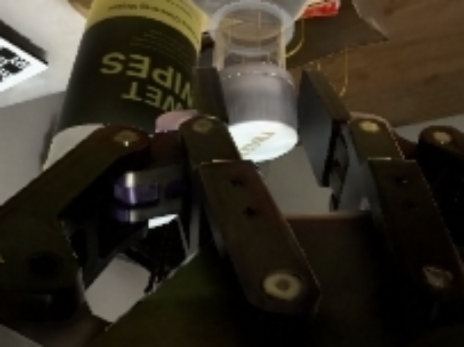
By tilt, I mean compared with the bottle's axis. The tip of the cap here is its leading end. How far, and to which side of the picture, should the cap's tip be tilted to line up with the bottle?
8° to the right
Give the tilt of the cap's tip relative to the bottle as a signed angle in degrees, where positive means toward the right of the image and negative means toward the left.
-8°
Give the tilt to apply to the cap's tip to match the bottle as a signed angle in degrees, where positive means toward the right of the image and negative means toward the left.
+8°
